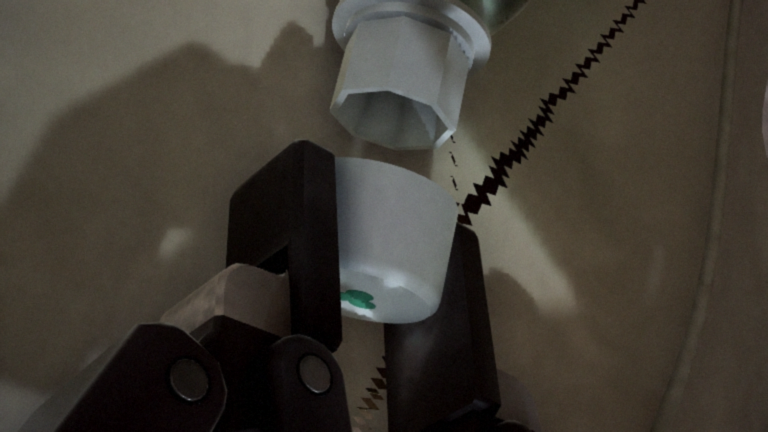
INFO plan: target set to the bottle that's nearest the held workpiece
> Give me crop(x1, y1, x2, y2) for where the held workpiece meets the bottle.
crop(180, 10, 590, 420)
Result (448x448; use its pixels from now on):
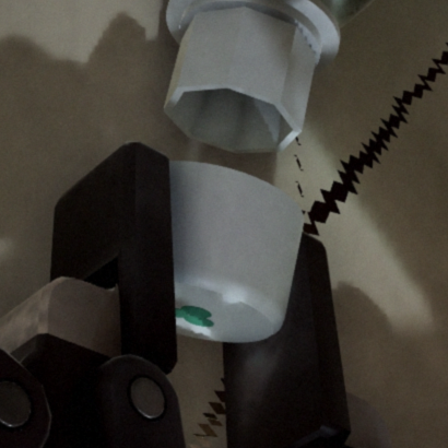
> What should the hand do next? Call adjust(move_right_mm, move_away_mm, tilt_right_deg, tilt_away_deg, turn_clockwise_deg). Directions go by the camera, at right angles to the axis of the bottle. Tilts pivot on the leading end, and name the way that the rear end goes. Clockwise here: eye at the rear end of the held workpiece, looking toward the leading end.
adjust(-0.6, 2.5, 0, 0, 0)
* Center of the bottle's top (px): (230, 121)
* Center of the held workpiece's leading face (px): (214, 205)
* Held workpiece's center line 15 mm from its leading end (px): (194, 289)
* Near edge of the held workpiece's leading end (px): (224, 166)
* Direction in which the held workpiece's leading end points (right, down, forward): [0.21, -0.90, 0.38]
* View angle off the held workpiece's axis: 66.6°
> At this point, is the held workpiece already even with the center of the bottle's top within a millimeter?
No
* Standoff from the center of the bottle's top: 17.4 mm
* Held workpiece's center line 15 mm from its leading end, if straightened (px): (195, 289)
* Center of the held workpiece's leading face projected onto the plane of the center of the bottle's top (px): (235, 115)
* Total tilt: 0.5°
